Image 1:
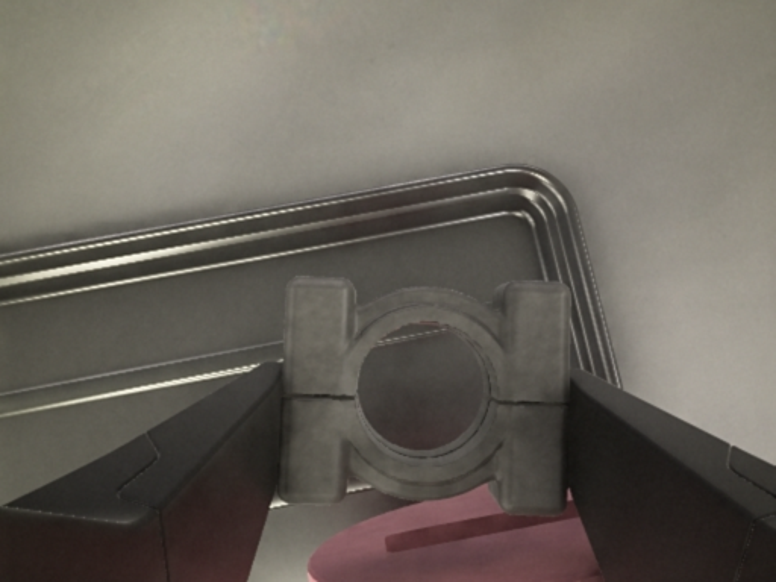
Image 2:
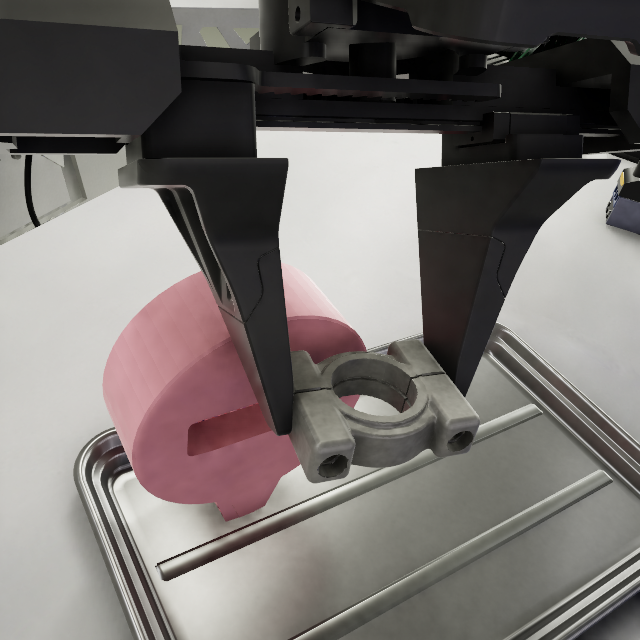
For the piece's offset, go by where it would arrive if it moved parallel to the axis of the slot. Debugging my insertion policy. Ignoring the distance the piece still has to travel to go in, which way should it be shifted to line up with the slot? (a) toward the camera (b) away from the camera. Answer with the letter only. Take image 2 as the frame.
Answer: b
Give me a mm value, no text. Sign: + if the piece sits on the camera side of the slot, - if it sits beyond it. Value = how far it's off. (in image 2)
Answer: 19.2
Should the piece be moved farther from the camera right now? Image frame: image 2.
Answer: Yes
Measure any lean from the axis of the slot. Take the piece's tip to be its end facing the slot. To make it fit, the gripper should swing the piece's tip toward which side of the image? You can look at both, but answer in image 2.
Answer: Left
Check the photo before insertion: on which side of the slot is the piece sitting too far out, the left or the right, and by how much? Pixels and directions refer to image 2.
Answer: The right, 32.1 mm
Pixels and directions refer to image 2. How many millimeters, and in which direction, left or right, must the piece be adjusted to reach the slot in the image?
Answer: 32.1 mm, left
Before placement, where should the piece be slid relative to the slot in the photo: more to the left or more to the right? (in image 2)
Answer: It should be slid more to the left.
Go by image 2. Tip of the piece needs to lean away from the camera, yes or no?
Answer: No
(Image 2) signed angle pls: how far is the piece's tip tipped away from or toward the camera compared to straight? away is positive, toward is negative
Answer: +11°
